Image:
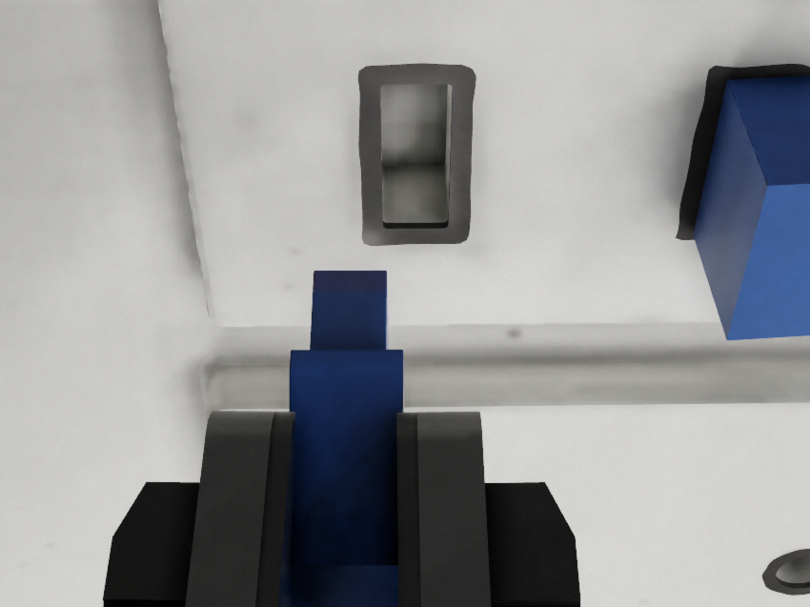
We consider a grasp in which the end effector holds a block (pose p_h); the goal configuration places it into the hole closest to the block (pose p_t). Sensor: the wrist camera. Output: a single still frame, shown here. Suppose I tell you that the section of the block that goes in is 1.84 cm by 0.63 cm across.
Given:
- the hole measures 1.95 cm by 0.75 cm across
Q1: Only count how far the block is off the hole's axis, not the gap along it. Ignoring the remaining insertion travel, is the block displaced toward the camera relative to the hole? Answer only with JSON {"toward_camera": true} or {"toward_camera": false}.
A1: {"toward_camera": true}

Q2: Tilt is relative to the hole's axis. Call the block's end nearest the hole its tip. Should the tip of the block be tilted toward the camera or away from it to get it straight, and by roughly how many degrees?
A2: Away from the camera, 4°

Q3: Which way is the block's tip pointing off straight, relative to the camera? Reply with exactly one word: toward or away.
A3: toward

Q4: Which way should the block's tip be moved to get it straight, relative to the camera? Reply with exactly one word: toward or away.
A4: away

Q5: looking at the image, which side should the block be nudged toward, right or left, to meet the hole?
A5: right
